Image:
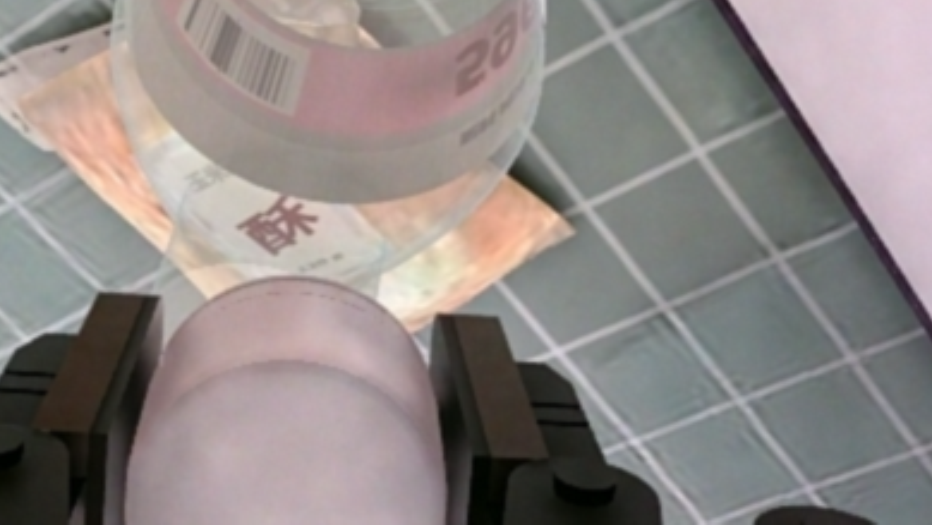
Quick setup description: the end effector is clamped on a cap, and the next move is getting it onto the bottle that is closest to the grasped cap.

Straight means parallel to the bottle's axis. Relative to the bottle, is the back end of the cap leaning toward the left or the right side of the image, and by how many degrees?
Toward the right side, 3 degrees
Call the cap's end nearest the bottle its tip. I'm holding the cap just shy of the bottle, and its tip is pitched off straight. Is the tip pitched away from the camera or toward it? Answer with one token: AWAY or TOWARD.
AWAY
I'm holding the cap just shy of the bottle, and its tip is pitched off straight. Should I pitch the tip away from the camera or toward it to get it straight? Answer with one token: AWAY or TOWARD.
TOWARD
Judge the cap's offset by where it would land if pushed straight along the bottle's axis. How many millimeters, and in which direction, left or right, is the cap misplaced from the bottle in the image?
6 mm, right
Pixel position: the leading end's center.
(292, 407)
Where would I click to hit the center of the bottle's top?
(252, 351)
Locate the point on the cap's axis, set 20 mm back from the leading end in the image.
(285, 505)
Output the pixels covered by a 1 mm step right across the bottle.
8.8
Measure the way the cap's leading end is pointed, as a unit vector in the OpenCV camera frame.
[-0.02, -0.18, 0.98]
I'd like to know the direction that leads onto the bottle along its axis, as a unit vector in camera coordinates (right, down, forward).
[0.12, -0.52, 0.85]
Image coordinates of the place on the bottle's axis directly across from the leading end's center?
(240, 397)
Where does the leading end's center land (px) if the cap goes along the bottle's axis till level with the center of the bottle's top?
(301, 360)
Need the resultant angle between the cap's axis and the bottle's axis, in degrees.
22°
